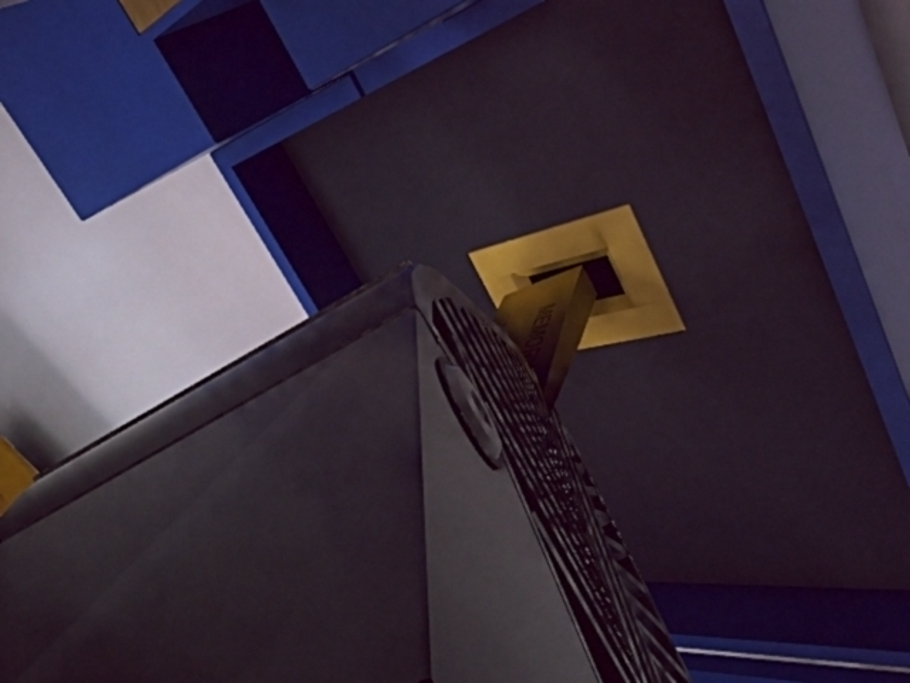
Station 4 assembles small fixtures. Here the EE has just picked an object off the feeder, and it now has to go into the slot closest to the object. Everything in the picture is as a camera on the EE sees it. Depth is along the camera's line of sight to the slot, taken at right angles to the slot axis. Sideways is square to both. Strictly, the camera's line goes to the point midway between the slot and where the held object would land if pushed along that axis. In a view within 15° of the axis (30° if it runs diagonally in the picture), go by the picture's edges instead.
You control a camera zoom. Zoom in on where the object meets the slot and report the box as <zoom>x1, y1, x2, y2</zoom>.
<zoom>440, 140, 710, 410</zoom>
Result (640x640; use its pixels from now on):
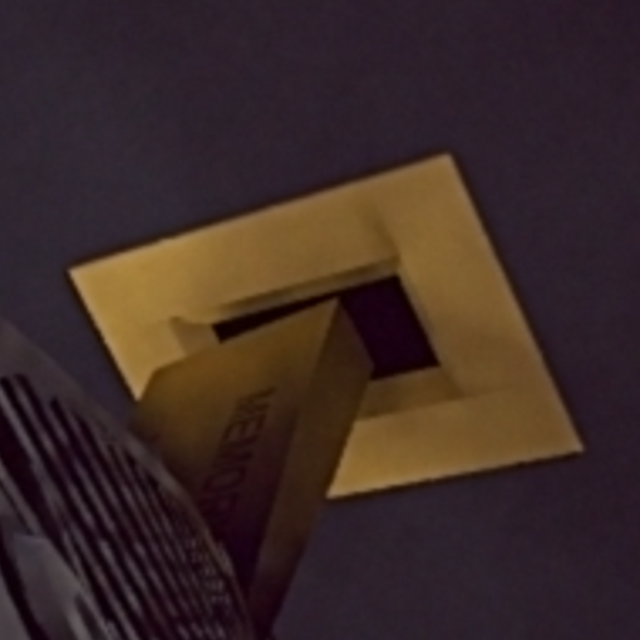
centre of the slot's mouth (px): [311, 357]
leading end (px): [261, 367]
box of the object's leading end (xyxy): [153, 296, 374, 434]
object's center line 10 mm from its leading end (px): [224, 456]
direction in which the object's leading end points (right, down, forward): [0.28, -0.49, 0.82]
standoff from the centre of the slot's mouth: 3.4 mm
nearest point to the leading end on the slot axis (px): [285, 388]
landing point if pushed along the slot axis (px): [288, 336]

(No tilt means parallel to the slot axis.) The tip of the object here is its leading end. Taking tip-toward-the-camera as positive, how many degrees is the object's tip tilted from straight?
-13 degrees

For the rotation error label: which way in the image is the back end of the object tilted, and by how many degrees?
Right, 9°

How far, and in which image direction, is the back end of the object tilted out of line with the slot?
9° to the right

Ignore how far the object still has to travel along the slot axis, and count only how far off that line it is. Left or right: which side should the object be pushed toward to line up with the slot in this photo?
right

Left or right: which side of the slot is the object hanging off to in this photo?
left
